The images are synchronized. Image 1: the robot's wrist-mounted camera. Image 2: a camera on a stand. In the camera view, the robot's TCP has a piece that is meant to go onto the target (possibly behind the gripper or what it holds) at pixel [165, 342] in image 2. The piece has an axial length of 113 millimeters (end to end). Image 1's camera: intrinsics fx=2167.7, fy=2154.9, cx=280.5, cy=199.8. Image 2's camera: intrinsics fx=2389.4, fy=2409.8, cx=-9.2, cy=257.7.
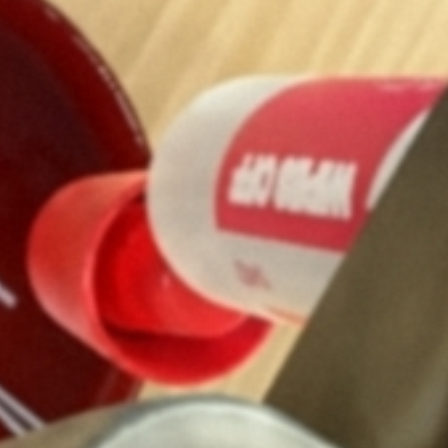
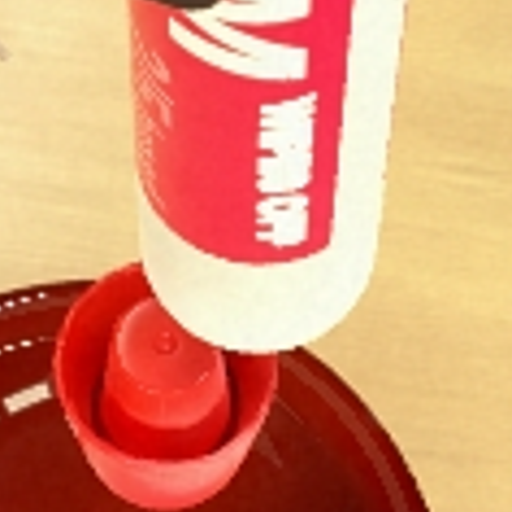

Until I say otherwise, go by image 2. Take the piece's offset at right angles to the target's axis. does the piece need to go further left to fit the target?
yes

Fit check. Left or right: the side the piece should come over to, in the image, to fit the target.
Left

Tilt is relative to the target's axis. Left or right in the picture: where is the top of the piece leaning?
Left

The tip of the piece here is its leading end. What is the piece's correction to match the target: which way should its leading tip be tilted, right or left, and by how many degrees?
Left, 2 degrees

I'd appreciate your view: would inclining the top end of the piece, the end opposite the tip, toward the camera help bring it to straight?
Yes

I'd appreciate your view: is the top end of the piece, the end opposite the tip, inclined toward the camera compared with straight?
No

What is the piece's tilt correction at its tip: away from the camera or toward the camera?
The tip needs 4° away from the camera.

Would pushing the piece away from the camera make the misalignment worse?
Yes
